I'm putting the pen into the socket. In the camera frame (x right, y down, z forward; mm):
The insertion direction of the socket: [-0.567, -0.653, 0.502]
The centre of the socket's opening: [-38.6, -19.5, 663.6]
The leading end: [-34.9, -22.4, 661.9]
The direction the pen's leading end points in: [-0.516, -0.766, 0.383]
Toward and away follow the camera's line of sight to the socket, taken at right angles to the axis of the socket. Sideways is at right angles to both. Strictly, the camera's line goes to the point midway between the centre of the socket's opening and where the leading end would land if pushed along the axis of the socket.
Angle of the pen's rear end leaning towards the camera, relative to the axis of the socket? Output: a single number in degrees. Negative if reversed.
-8
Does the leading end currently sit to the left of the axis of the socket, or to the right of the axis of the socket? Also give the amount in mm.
right, 4.6 mm
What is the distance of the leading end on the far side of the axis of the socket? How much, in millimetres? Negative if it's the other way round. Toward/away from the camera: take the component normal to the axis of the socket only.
-1.5
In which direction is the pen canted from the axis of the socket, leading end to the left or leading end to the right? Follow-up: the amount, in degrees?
right, 6 deg
